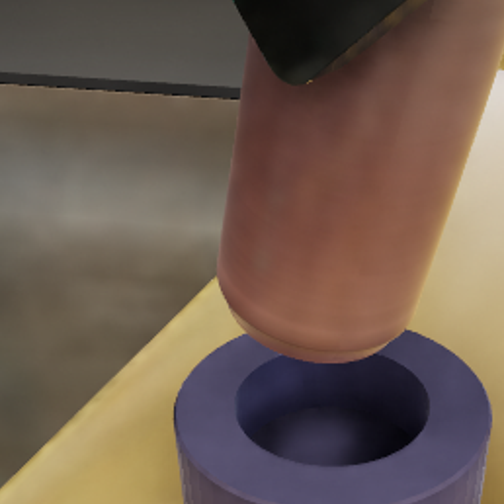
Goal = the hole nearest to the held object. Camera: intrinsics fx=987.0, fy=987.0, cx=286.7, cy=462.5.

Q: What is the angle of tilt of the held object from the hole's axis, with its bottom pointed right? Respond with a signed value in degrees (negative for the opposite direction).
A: -11
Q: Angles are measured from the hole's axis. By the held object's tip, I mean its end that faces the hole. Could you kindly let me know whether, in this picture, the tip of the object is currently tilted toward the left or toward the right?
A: The tip is tilted toward the left.
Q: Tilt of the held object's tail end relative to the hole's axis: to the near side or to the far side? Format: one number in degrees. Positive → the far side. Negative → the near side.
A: -7
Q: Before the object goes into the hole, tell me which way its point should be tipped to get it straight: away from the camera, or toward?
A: Toward
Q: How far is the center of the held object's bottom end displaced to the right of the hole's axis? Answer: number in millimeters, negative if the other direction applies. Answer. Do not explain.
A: -2.7
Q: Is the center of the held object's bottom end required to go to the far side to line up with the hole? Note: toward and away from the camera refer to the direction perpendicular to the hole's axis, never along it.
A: No
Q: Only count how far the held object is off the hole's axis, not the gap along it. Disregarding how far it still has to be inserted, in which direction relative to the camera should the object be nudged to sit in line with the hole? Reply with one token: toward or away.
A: toward
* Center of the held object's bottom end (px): (312, 304)
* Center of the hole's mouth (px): (331, 402)
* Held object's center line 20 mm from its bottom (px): (342, 177)
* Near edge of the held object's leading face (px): (309, 365)
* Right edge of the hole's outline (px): (429, 402)
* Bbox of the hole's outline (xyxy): [234, 346, 429, 466]
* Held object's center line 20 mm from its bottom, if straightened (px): (312, 165)
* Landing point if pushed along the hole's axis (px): (313, 396)
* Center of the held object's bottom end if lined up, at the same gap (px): (332, 309)
